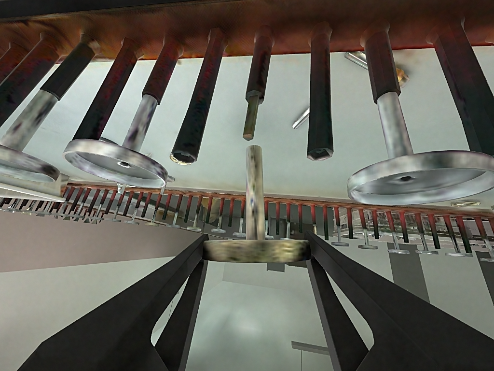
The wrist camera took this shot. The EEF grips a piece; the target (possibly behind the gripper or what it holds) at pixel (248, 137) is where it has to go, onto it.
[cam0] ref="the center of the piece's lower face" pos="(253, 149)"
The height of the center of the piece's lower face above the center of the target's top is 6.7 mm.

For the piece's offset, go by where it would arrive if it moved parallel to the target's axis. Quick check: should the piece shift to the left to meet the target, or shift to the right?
It should shift to the left.
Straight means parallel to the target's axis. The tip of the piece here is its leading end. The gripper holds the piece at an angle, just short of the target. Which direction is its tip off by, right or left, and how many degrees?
Left, 6 degrees
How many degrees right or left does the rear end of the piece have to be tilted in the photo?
6° left.
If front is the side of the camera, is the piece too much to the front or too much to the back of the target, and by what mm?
Too much to the back, 4.4 mm.
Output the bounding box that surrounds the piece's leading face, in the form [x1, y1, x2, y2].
[245, 145, 261, 153]
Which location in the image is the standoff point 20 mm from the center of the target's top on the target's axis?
(245, 161)
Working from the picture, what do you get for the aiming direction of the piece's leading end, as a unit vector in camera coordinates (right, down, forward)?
[0.00, -0.95, 0.33]
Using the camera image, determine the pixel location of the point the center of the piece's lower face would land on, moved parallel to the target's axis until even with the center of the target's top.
(254, 142)
